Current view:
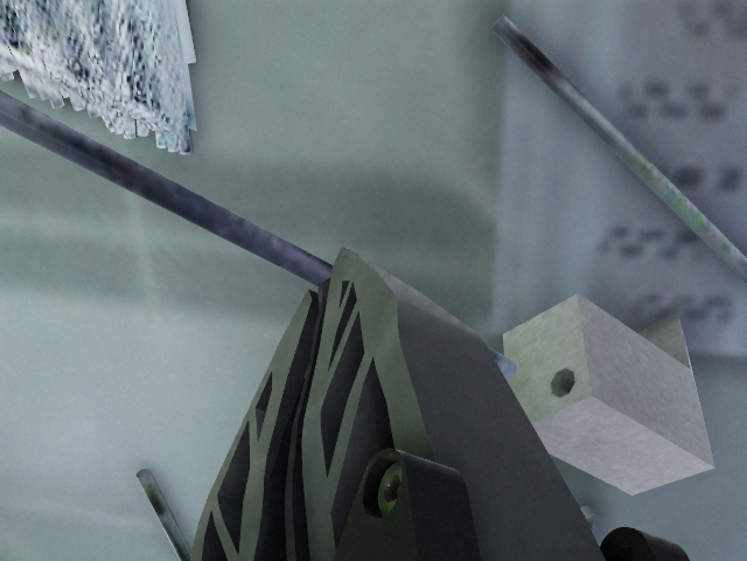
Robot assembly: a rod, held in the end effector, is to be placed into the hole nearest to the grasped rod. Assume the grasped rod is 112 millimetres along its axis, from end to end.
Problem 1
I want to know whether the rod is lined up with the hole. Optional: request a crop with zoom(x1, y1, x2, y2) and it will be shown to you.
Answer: zoom(480, 310, 600, 430)
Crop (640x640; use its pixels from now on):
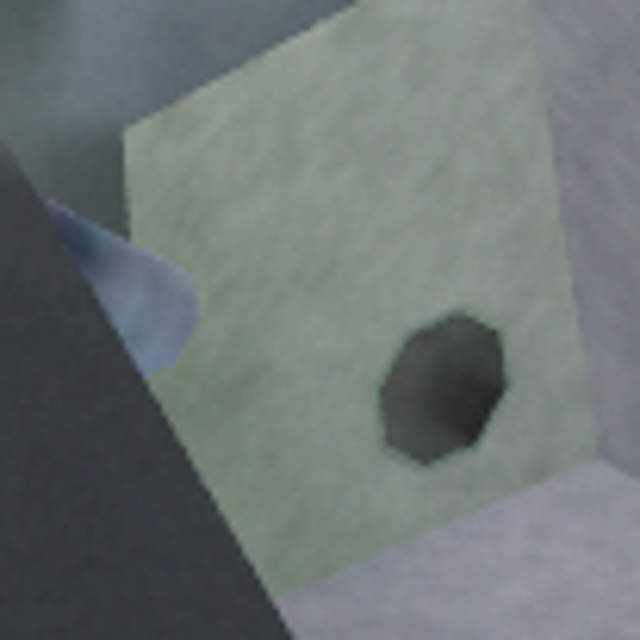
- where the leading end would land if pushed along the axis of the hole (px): [370, 443]
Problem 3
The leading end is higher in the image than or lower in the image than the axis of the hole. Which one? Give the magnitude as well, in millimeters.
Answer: 3.2 mm lower
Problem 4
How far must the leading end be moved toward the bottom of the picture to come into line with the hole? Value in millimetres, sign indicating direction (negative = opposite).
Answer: -3.2
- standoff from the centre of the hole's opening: 12.5 mm
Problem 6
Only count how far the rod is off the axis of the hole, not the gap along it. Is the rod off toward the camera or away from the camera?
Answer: away from the camera
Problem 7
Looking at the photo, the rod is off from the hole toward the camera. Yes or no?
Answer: No
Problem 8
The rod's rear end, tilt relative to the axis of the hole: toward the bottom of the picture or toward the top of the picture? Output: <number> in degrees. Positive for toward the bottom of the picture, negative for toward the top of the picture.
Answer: 2
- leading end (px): [154, 322]
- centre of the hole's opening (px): [442, 388]
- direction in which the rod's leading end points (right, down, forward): [0.80, 0.42, 0.43]
